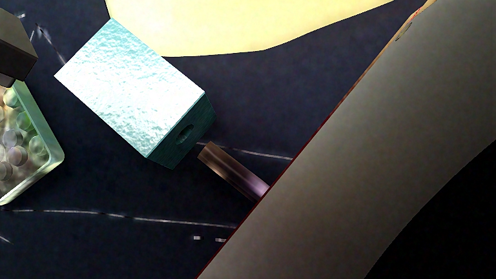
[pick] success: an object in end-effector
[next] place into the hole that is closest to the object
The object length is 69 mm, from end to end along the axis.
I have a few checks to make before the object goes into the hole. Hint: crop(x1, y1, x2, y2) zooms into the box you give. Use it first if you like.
crop(150, 80, 290, 220)
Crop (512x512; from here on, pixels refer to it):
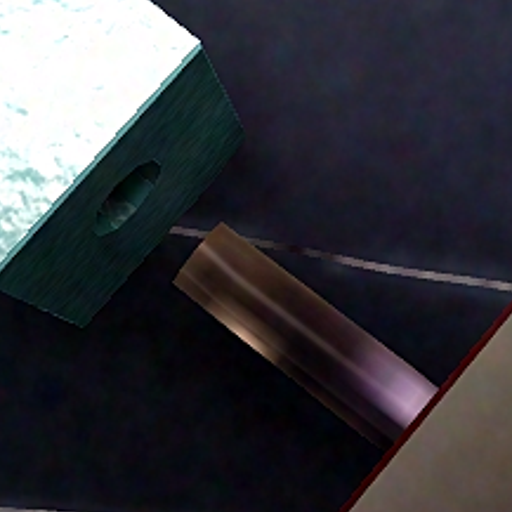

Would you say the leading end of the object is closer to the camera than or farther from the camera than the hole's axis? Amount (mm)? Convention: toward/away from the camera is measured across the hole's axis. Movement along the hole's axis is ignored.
Closer, 4.6 mm

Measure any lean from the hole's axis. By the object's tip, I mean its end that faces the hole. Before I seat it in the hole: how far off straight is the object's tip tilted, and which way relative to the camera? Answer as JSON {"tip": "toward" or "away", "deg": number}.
{"tip": "toward", "deg": 9}

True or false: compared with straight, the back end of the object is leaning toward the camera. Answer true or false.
false

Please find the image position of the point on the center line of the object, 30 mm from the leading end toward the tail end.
[377, 394]

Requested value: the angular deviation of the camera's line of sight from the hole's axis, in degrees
71°

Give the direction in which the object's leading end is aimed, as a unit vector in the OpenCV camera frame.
[-0.79, -0.62, 0.01]

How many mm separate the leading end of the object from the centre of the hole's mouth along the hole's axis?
13.9 mm

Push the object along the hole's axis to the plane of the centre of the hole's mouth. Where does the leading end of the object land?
[121, 188]
